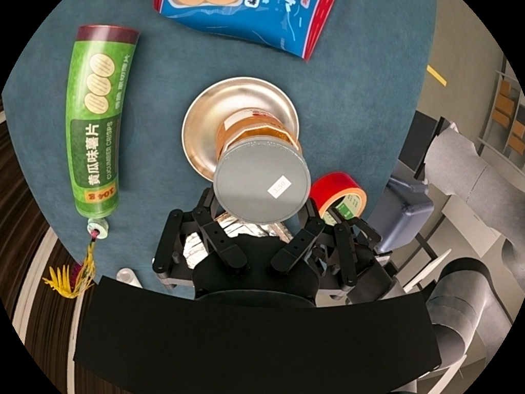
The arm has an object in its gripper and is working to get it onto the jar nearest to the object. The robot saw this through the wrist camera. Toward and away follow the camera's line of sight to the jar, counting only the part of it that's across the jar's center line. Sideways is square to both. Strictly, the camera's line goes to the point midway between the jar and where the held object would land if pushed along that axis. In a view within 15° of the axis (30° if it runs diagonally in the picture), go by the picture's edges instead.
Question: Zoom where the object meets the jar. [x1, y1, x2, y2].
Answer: [190, 80, 340, 230]
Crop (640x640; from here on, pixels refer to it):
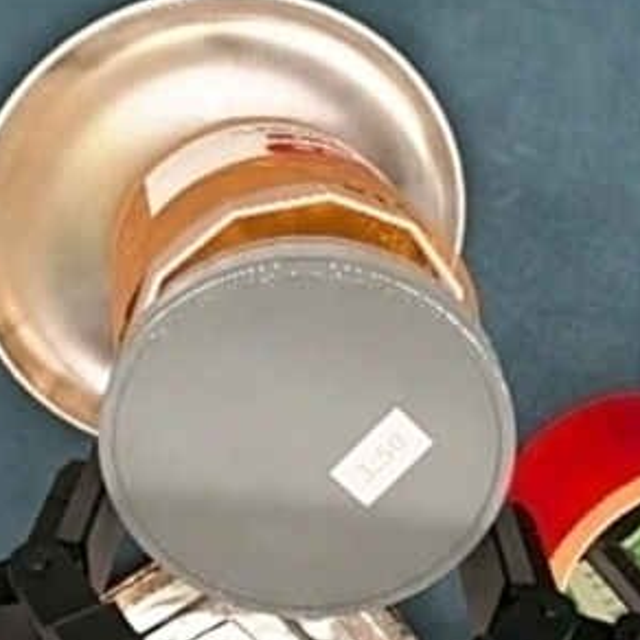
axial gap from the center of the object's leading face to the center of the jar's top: 15.2 mm
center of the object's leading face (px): [307, 430]
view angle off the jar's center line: 32°
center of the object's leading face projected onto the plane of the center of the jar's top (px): [291, 394]
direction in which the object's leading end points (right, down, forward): [0.01, -0.56, 0.83]
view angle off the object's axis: 29°
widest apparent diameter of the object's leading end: 398 px
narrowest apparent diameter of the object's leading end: 348 px
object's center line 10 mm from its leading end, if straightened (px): [318, 457]
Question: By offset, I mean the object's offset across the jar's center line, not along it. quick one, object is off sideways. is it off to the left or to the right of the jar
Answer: to the left
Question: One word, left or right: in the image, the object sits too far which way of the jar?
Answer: left
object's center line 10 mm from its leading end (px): [306, 455]
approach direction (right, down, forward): [-0.23, -0.61, 0.76]
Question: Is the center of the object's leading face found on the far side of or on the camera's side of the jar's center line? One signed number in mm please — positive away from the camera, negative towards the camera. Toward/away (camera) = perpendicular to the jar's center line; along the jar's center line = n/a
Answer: 6.3
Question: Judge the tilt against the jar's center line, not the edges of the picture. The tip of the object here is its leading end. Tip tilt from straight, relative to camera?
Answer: 10° away from the camera.
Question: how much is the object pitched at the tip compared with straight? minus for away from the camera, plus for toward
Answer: -10°
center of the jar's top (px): [303, 362]
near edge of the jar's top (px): [237, 212]
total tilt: 15°
